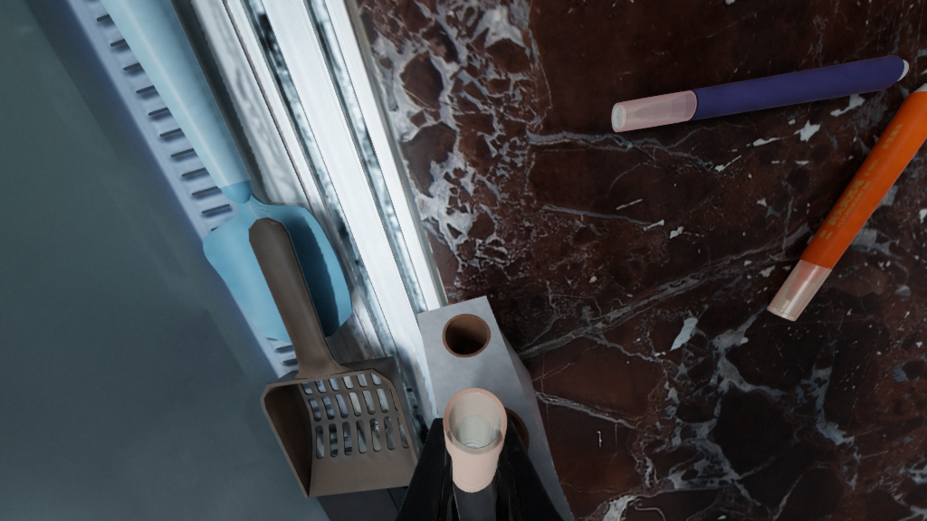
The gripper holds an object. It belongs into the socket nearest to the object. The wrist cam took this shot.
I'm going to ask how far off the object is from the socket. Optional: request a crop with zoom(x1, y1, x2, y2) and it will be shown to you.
zoom(370, 331, 560, 521)
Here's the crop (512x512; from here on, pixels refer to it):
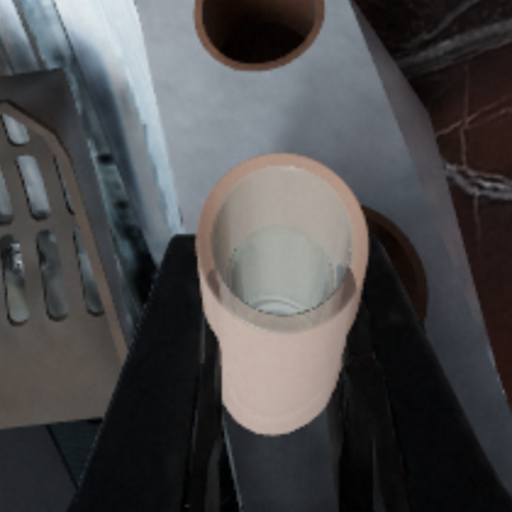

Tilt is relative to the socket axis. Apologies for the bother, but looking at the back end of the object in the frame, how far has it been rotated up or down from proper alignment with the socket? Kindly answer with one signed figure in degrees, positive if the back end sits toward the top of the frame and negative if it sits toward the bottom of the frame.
+5°

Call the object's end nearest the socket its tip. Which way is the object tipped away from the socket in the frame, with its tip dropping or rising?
dropping

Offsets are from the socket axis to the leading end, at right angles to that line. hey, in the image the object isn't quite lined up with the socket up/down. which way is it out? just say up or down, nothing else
down

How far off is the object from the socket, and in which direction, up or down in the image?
9.2 mm down

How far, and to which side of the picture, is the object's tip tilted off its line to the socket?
4° to the left

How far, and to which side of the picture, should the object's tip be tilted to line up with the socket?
4° to the right

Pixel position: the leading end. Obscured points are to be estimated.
(276, 358)

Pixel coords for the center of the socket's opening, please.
(344, 286)

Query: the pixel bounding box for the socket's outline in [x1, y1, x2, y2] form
[274, 211, 417, 370]

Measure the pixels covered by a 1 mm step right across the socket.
8.0

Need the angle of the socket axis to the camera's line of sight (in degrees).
13°

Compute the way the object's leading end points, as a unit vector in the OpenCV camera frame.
[0.01, 0.72, 0.69]

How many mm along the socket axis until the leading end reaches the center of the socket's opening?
Can't tell exactly when looking along the axis: about 0 to 11 mm. A look from the side would settle it.

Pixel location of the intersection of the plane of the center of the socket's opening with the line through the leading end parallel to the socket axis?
(279, 373)
